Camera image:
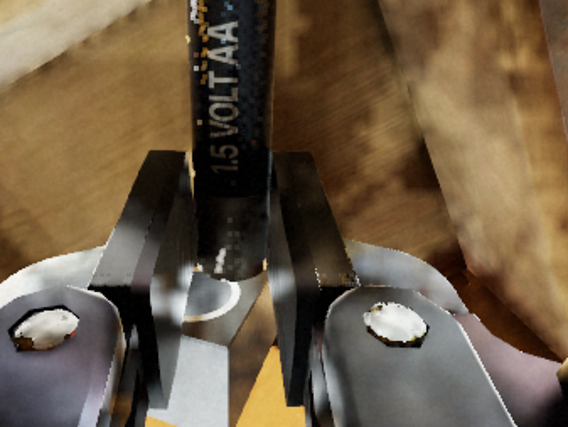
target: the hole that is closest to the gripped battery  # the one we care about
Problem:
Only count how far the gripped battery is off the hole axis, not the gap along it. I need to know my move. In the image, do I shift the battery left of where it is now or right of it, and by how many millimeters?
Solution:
Left of it, 7.6 mm

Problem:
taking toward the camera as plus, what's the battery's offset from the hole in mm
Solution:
-4.0 mm

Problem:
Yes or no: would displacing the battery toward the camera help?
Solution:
Yes
